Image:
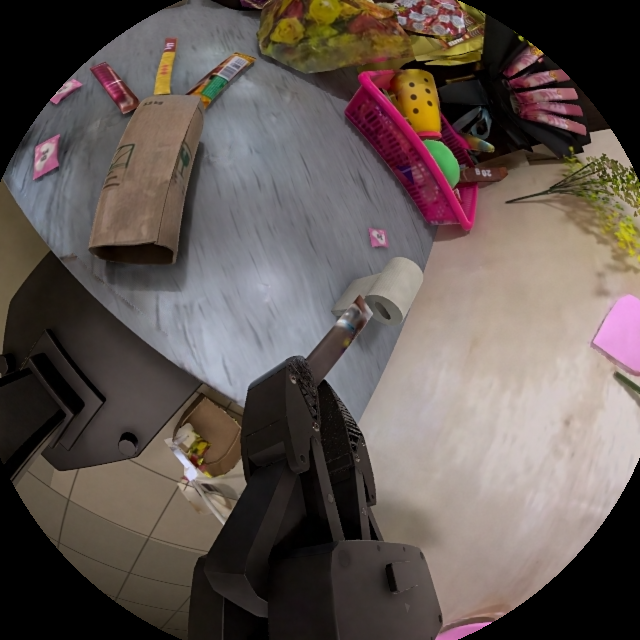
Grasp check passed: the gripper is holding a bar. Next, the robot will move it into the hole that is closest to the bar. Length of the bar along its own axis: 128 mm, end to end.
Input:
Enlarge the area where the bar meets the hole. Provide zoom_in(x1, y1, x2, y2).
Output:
zoom_in(280, 280, 440, 440)
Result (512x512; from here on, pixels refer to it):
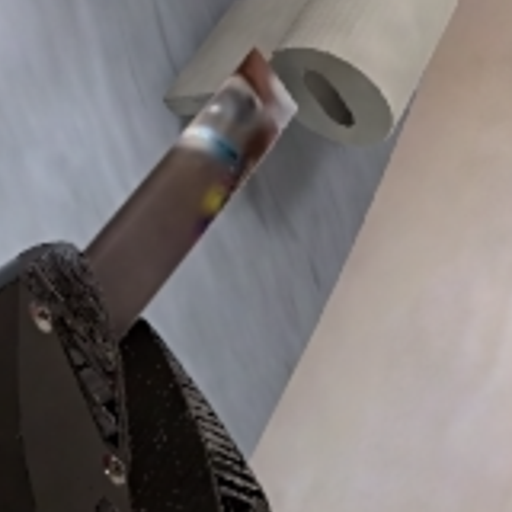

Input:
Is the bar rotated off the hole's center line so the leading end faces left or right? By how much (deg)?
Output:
right, 4°

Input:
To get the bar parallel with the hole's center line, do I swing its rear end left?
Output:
no

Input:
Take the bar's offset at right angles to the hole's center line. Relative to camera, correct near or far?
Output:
Far

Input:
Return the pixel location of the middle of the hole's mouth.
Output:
(328, 98)

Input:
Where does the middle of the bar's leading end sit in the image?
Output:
(277, 77)

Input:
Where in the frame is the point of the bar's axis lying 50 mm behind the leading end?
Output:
(162, 220)

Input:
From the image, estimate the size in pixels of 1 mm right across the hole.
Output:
3.7

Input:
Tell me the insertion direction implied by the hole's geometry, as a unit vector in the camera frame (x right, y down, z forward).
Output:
[0.56, -0.73, 0.38]

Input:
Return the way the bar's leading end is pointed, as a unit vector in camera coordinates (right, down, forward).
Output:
[0.61, -0.70, 0.37]

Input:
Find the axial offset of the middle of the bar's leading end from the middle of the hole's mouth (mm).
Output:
6.6 mm

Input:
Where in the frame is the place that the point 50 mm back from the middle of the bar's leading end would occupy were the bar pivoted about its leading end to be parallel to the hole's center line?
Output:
(174, 229)

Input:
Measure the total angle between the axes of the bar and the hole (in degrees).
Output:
4°
